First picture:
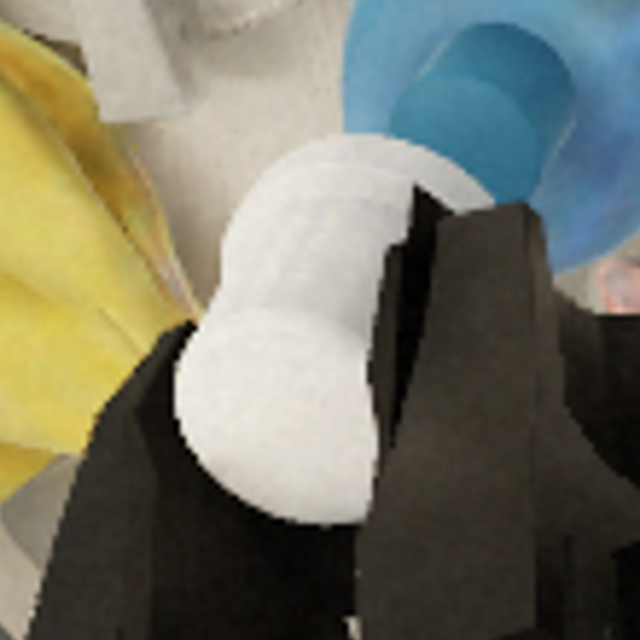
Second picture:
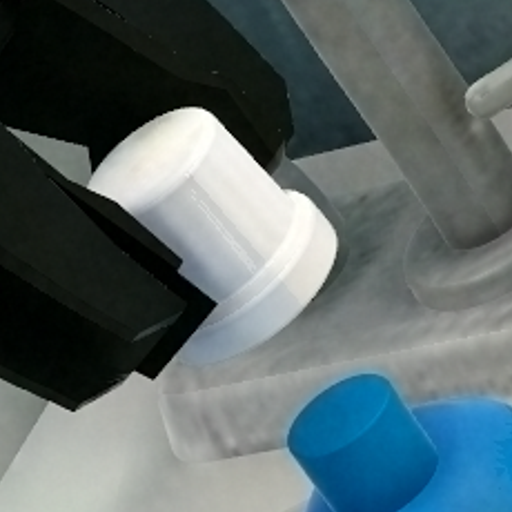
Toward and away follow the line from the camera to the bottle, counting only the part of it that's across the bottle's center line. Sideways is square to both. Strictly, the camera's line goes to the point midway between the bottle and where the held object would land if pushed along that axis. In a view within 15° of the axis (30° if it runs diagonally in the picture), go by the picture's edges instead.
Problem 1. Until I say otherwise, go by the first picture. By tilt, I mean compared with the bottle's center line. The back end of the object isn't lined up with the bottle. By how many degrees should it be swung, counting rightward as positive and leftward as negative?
-4°

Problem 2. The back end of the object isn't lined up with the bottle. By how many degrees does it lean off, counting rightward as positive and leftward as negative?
+4°

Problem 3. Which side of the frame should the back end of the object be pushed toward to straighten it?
Left
